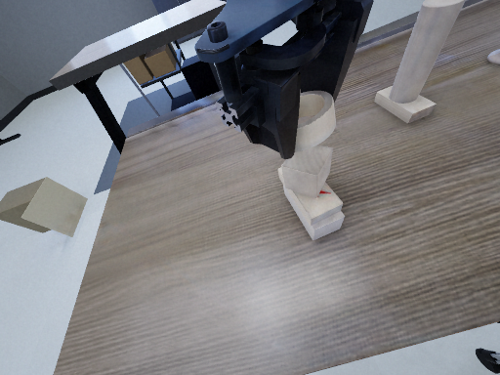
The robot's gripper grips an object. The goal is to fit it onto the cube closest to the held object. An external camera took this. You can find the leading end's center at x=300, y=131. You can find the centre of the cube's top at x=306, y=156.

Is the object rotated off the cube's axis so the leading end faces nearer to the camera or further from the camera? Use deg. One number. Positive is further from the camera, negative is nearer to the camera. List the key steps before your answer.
Leading end at x=300, y=131
10 mm back along its center line: x=297, y=117
If it were straight, that would be at x=300, y=117
The difference has a component of 1.1 px further from the camera
At about 1.03 px/mm, that's 1.1 / 1.03 = 1.1 mm
Its top leans asin(1.1 / 10) = 6° that way, so its leading end points nearer to the camera
Answer: -6
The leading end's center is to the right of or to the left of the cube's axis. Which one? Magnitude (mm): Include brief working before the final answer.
Leading end at x=300, y=131, cube at x=306, y=156
Gap along the axis ≈ 25.7 mm
Pushed straight on, it lands at x=302, y=158
Its miss has a component of 4.8 px to the left
Scale that way ≈ 1.38 px/mm
Offset = 4.8 / 1.38 = 3.5 mm
Answer: 3.5 mm left
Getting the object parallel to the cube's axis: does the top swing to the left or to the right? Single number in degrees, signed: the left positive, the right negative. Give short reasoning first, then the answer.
Leading end at x=300, y=131
10 mm back along its center line: x=297, y=117
If it were straight, that would be at x=300, y=117
The difference has a component of 3.1 px to the left
At about 1.71 px/mm, that's 3.1 / 1.71 = 1.8 mm
Its top leans asin(1.8 / 10) = 10° that way, so its leading end points to the right
Answer: -10
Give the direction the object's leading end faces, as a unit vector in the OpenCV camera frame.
[0.41, 0.63, 0.66]
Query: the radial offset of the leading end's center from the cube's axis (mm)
3.6
